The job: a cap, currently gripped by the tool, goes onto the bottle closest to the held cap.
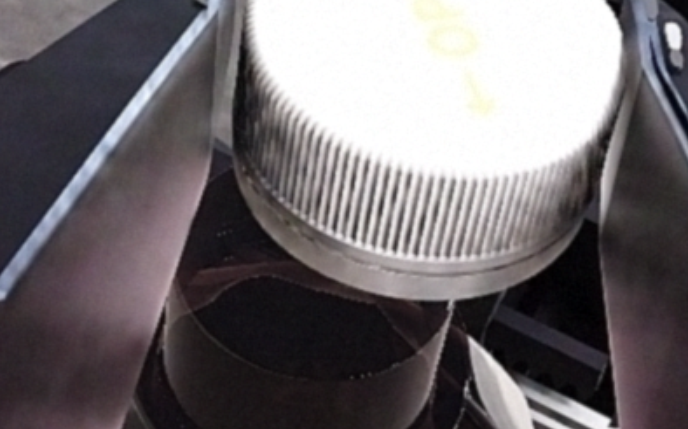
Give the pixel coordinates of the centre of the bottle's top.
(316, 256)

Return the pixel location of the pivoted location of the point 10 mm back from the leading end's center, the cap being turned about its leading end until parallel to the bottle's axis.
(431, 74)

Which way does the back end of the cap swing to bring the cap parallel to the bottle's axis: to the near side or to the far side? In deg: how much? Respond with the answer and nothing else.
1.6° to the near side

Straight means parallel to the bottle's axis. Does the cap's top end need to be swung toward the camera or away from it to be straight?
The top end needs to be swung toward the camera.

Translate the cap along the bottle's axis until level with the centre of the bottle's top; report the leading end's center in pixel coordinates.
(396, 228)

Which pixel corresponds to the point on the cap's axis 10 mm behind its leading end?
(430, 71)

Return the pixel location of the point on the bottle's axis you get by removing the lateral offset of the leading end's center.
(329, 185)

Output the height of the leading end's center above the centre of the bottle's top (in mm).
9

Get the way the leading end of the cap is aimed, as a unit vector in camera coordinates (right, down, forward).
[-0.14, 0.74, 0.66]

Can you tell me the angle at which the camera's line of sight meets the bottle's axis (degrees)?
38.0

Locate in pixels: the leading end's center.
(412, 157)

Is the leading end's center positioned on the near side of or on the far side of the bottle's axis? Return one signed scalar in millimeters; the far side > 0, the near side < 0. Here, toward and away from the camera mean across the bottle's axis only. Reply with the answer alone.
5

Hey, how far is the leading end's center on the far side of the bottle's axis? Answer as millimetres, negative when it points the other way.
5
